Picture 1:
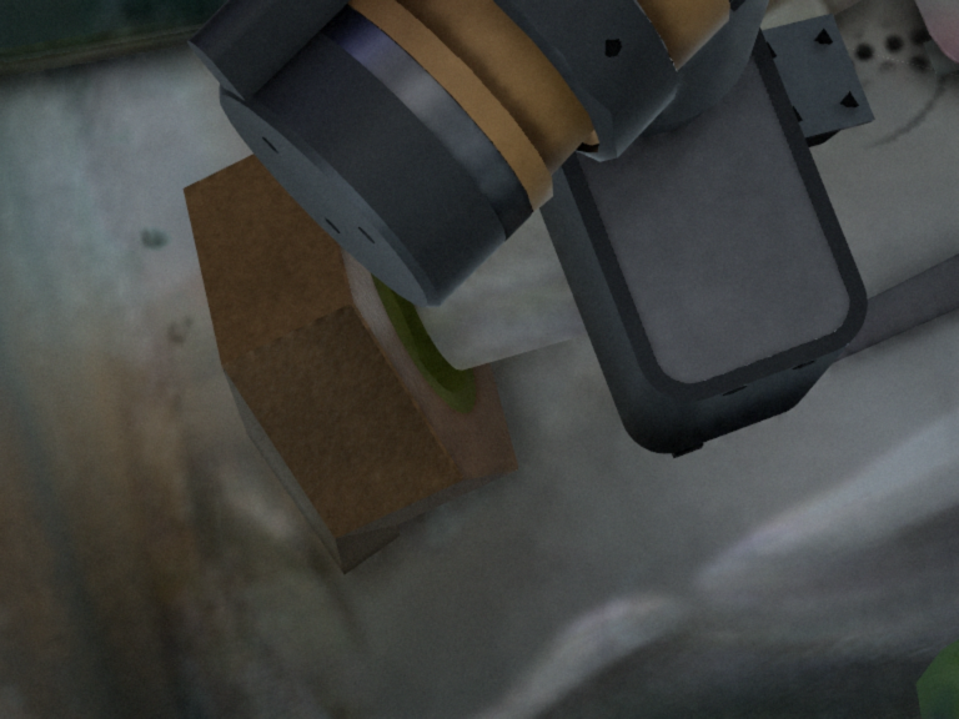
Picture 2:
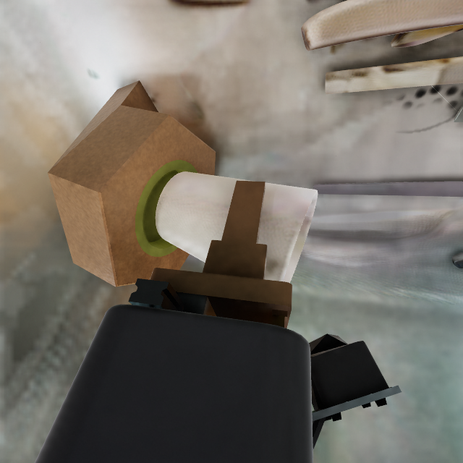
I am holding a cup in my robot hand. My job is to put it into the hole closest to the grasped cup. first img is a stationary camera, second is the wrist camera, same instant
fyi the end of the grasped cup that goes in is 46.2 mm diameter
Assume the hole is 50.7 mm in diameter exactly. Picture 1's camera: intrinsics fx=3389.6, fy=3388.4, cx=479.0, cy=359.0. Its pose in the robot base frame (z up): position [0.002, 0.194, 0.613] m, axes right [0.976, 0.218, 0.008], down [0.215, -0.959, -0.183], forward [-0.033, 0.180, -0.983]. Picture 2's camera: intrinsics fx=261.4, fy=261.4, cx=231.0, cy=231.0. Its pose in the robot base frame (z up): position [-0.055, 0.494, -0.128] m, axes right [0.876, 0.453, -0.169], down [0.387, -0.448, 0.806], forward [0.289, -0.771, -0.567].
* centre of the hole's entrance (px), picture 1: [417, 301]
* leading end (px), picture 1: [427, 291]
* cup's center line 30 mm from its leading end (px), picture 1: [535, 245]
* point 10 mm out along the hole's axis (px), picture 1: [451, 285]
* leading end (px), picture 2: [178, 206]
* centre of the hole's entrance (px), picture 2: [173, 210]
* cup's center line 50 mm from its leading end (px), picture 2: [253, 232]
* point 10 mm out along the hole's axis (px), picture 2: [186, 215]
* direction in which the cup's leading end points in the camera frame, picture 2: [-0.89, -0.31, 0.33]
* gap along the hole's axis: 2.9 mm
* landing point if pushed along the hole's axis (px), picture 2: [174, 205]
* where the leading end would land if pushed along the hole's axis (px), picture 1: [417, 296]
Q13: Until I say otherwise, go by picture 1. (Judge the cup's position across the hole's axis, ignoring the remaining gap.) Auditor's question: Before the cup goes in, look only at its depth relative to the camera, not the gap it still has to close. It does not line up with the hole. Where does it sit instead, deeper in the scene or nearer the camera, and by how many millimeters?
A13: Deeper in the scene, 2.8 mm
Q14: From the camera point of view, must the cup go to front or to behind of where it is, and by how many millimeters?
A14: To front, 2.8 mm
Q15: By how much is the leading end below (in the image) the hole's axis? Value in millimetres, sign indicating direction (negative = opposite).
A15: -1.3
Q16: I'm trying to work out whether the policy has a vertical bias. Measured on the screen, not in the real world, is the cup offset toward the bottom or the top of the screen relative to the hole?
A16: Top
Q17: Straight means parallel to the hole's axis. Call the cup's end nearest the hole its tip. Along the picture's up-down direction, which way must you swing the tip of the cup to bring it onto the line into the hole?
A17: Downward
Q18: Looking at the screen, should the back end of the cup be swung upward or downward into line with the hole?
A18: upward
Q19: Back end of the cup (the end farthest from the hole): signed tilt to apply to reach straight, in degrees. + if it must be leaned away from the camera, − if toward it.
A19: -1.8°
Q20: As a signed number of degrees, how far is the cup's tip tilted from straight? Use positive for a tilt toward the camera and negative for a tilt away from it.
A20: +1.8°
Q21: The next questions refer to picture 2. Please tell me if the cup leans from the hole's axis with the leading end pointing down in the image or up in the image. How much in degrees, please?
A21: down, 0.9°
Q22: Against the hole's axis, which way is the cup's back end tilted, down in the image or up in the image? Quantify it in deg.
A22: up, 0.9°
